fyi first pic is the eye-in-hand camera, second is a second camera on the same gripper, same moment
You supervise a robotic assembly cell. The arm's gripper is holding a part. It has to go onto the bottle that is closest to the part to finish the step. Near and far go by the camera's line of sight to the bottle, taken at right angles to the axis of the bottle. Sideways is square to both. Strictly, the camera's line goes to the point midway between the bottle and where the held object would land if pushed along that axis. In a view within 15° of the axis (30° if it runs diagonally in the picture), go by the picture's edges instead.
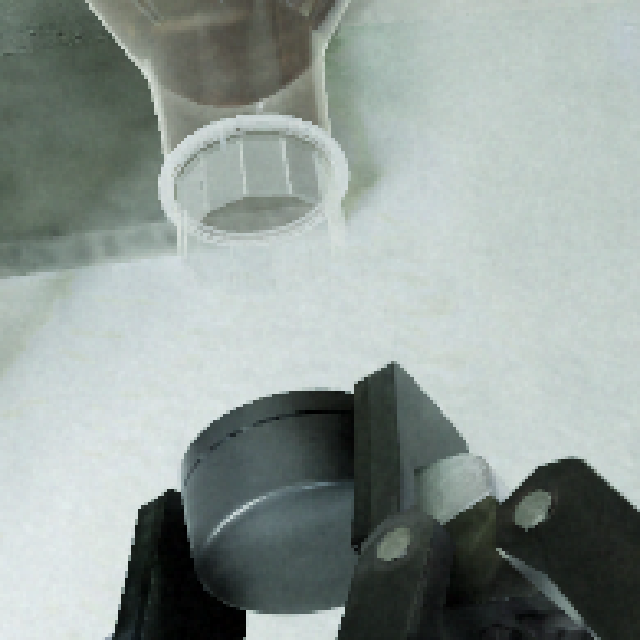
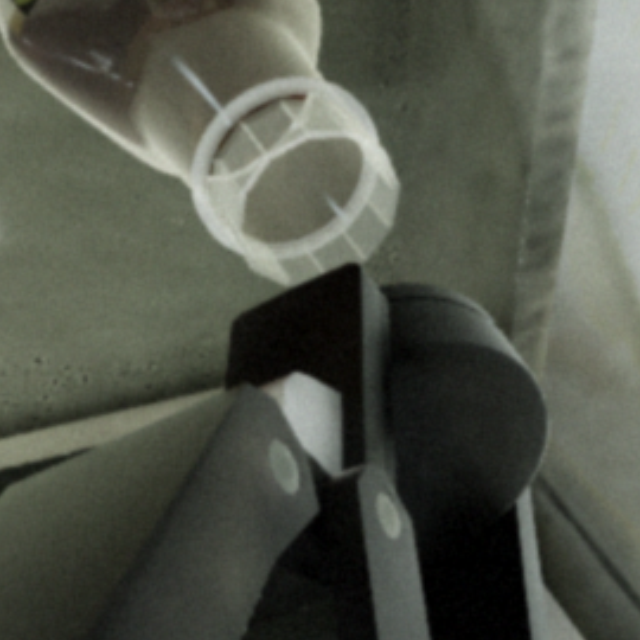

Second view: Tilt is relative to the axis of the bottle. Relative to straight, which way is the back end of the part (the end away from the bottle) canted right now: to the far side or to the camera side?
Camera side
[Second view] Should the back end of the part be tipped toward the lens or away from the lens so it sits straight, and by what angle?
Away from the lens, 6°
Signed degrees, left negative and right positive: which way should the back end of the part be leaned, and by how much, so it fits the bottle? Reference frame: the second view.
+4°
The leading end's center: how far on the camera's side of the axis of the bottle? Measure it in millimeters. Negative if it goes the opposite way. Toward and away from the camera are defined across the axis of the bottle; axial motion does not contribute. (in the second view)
6
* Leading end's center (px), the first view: x=294, y=463
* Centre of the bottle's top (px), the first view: x=262, y=246
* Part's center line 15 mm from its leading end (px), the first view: x=311, y=541
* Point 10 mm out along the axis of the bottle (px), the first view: x=268, y=287
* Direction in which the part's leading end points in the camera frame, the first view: [-0.17, -0.71, 0.69]
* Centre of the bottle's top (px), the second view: x=319, y=211
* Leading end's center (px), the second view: x=384, y=392
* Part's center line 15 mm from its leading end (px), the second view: x=417, y=452
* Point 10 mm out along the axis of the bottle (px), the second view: x=339, y=236
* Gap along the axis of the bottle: 55 mm
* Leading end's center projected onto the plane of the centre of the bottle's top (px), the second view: x=263, y=221
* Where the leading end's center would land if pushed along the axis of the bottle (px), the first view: x=258, y=210
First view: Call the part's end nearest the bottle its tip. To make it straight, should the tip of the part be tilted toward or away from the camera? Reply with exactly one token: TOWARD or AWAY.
TOWARD
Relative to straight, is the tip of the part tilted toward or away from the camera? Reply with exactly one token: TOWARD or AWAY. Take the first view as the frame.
AWAY
